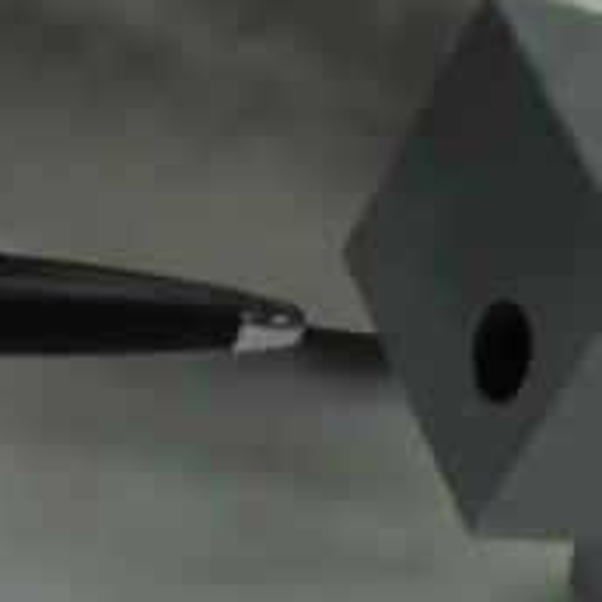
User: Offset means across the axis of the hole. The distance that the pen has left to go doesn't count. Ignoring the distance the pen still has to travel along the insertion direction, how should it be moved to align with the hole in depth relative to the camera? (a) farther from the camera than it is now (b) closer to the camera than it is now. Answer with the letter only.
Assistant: a
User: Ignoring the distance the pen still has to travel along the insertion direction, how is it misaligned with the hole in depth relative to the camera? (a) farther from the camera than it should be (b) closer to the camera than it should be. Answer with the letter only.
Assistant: b
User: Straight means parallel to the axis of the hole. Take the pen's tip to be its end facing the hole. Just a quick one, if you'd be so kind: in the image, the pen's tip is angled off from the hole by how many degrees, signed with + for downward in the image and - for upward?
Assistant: -3°
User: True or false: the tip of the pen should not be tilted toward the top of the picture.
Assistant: True
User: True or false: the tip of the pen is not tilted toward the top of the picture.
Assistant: False
